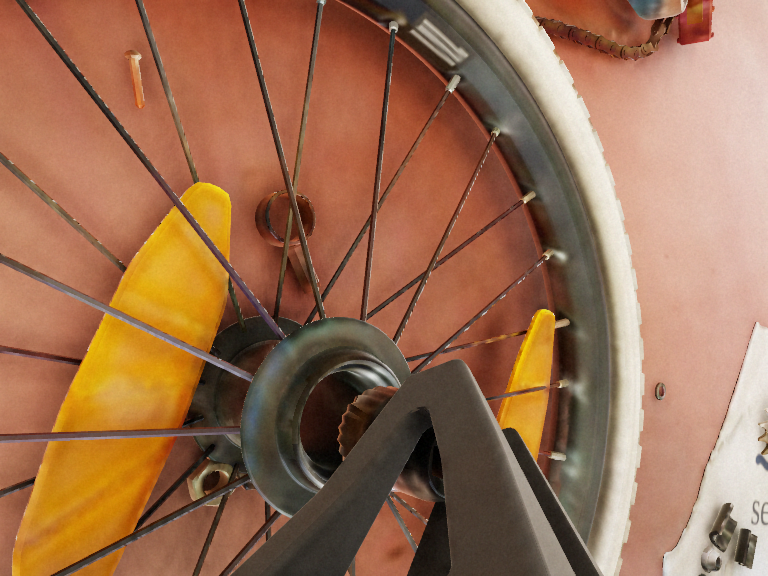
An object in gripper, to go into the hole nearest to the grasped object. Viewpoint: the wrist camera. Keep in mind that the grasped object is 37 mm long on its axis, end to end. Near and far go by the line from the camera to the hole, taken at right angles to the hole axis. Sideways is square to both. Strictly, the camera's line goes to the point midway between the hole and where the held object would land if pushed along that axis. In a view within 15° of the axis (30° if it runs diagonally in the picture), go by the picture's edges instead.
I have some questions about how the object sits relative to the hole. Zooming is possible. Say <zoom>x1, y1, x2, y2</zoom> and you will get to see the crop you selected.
<zoom>210, 280, 480, 550</zoom>
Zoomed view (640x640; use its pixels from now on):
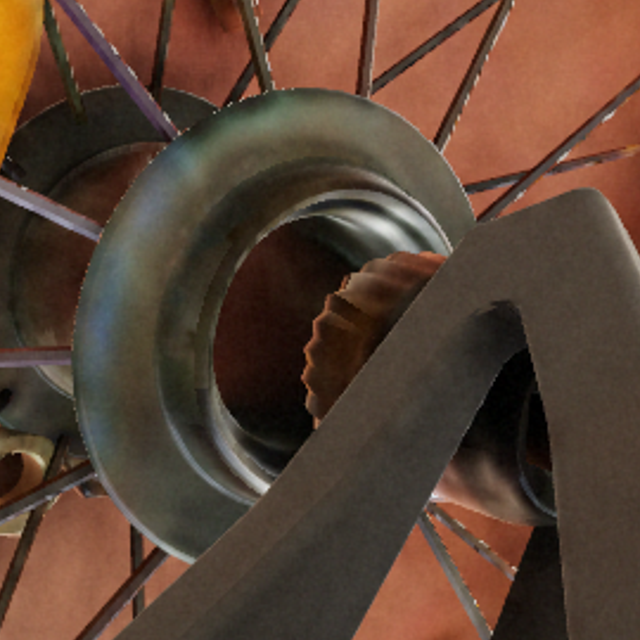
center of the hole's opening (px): (344, 341)
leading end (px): (386, 359)
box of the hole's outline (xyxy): [214, 195, 458, 490]
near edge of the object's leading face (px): (302, 330)
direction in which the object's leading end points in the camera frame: [-0.59, 0.03, 0.80]
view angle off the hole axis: 35°
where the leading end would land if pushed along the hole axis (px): (316, 335)
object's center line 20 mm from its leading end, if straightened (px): (507, 400)
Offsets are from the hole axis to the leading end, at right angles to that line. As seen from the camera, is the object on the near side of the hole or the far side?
near
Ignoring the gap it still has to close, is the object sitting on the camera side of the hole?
Yes
